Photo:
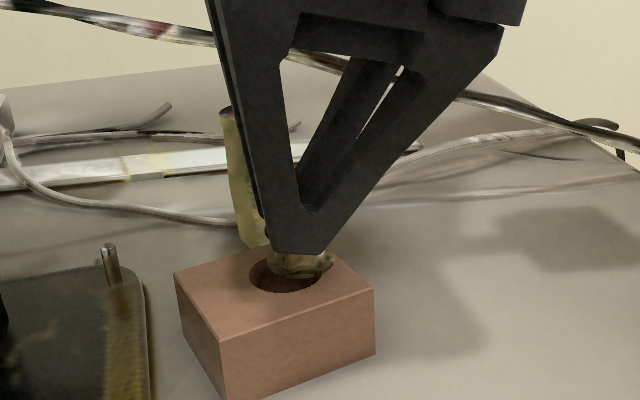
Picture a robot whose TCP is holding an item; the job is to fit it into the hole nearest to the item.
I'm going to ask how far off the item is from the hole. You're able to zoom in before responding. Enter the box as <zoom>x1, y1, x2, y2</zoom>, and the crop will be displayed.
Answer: <zoom>210, 170, 390, 350</zoom>
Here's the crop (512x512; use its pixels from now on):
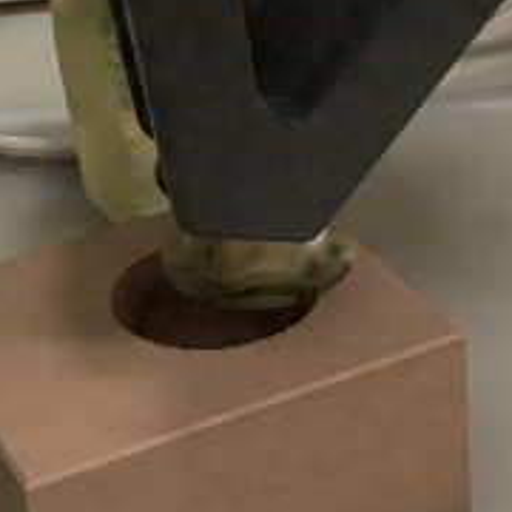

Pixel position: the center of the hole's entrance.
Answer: [215, 290]

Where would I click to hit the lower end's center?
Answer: [258, 257]

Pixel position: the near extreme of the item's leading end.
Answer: [263, 308]

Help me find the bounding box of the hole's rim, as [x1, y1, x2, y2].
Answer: [109, 236, 321, 349]

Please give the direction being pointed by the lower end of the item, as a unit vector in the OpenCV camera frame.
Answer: [0.04, 0.90, 0.44]

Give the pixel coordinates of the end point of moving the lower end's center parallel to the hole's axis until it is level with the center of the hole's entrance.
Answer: [260, 279]
